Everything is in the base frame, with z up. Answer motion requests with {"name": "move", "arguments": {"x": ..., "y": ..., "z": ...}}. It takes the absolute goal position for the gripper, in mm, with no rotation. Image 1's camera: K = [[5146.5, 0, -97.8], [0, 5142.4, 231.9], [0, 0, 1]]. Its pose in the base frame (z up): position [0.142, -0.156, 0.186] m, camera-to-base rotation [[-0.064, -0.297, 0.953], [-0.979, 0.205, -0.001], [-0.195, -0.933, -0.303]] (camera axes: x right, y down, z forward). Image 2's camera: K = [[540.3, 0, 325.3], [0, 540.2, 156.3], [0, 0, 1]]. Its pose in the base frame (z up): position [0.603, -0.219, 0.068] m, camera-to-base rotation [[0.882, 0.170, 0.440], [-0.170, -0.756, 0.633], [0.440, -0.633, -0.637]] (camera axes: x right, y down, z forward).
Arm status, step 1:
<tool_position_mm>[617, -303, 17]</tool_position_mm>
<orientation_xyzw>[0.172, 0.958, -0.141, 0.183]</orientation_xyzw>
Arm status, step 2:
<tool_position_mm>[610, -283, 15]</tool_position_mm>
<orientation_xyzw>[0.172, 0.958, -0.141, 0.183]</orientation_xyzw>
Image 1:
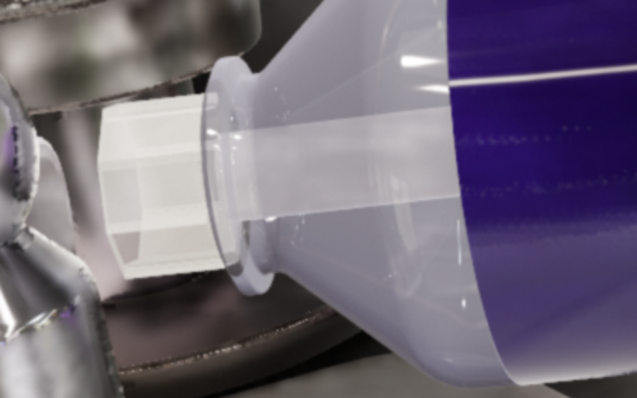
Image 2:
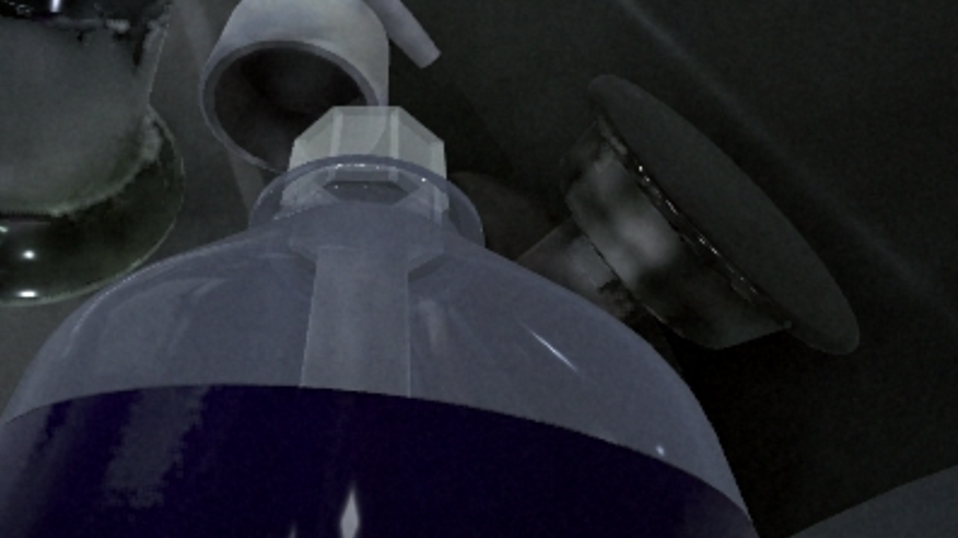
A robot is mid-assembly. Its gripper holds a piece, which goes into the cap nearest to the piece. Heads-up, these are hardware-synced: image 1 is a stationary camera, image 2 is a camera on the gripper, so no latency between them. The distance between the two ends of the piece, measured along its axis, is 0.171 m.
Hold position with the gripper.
{"name": "move", "arguments": {"x": 610, "y": -283, "z": 15}}

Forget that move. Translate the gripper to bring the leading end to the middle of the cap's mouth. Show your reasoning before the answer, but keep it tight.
Now at [610, -283, 15]
Move by [-8, 9, -3]
x: 610 - 8 = 602
y: -283 + 9 = -274
z: 15 - 3 = 12
Final answer: {"name": "move", "arguments": {"x": 602, "y": -274, "z": 12}}
